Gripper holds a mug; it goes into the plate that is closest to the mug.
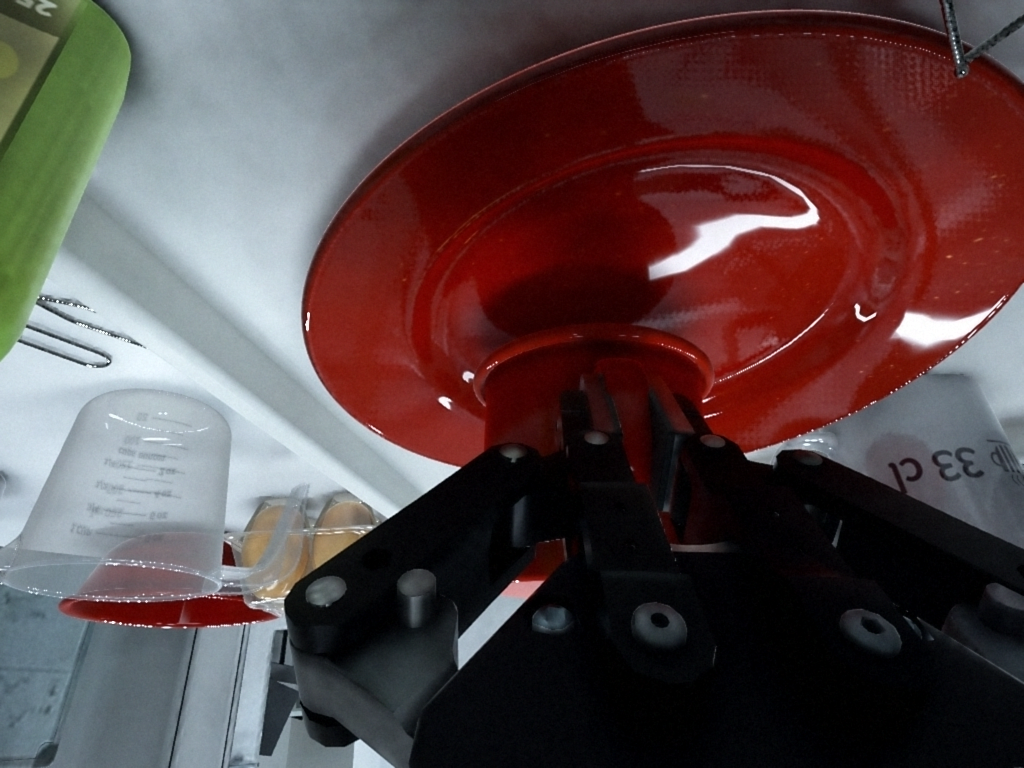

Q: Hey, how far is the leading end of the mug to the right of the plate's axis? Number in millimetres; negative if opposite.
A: -26.2

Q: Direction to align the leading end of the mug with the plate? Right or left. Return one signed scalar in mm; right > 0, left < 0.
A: +26.2

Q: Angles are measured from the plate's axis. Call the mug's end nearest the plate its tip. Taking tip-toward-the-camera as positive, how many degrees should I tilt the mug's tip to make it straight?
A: -4 degrees
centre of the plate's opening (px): (656,357)
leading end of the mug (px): (590,378)
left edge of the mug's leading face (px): (481,387)
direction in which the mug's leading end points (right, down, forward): [0.03, -0.91, 0.41]
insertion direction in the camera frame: [-0.06, -0.87, 0.50]
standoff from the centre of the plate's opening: 5.3 mm
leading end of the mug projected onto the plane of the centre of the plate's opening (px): (589,366)
